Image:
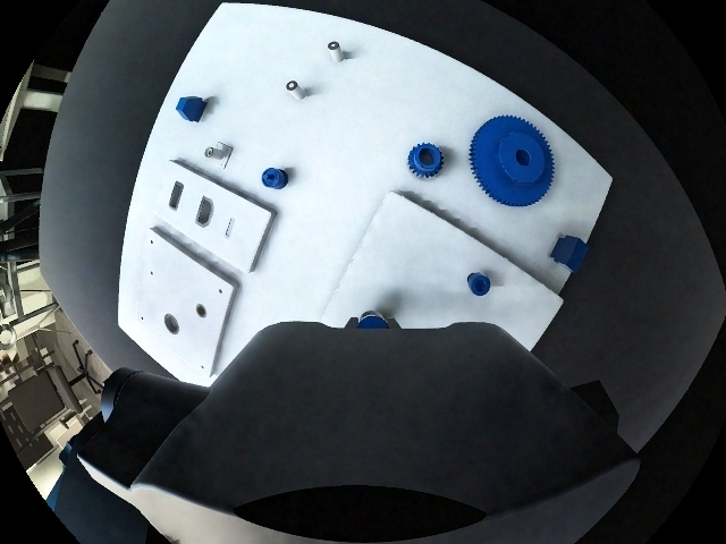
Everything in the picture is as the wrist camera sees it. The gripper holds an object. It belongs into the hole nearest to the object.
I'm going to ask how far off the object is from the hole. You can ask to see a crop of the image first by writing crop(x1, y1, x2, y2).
crop(320, 270, 440, 390)
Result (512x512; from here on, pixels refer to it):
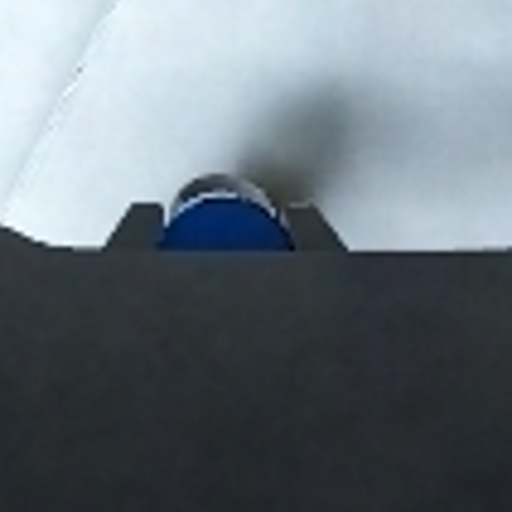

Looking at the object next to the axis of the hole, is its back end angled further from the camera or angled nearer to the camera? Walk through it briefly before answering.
Leading end at (218, 244)
10 mm back along its center line: (219, 248)
If it were straight, that would be at (212, 274)
The difference has a component of 24.1 px nearer to the camera
At about 6.19 px/mm, that's 24.1 / 6.19 = 3.9 mm
Its back end leans asin(3.9 / 10) = 23° that way, so its leading end points further from the camera
Answer: nearer
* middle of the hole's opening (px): (221, 224)
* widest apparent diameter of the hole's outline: 107 px
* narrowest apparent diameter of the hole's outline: 96 px
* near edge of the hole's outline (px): (231, 175)
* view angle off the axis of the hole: 25 degrees
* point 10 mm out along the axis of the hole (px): (215, 251)
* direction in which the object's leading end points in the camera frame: [0.02, 0.15, 0.99]
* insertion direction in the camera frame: [0.11, -0.24, 0.97]
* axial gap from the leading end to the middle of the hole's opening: 7.2 mm
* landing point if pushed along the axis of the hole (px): (222, 225)
